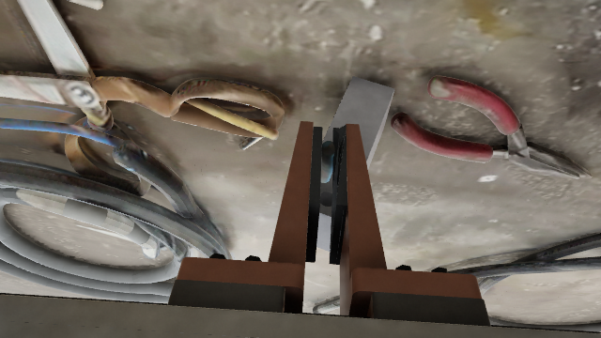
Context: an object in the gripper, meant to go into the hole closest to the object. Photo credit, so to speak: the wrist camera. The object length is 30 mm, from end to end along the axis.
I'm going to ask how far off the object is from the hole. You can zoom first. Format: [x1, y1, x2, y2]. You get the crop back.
[280, 120, 390, 230]
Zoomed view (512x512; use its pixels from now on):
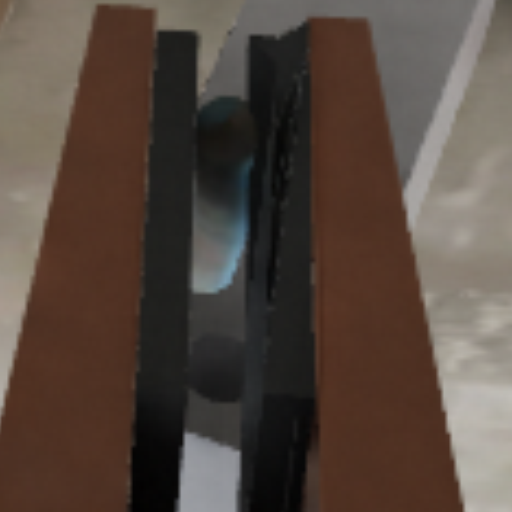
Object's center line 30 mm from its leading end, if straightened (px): (236, 44)
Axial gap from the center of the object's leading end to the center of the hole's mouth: 5.8 mm
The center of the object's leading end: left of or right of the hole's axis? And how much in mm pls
Left, 2.4 mm
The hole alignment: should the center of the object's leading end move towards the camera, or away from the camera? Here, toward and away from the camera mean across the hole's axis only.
Towards
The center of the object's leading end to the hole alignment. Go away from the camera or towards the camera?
Towards
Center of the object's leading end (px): (205, 272)
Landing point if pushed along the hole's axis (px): (200, 308)
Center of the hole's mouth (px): (221, 368)
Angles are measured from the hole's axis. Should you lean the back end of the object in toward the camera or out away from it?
away
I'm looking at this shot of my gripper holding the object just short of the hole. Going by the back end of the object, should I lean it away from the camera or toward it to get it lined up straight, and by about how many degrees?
Away from the camera, 12°
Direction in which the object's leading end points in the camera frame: [-0.01, 0.38, 0.93]
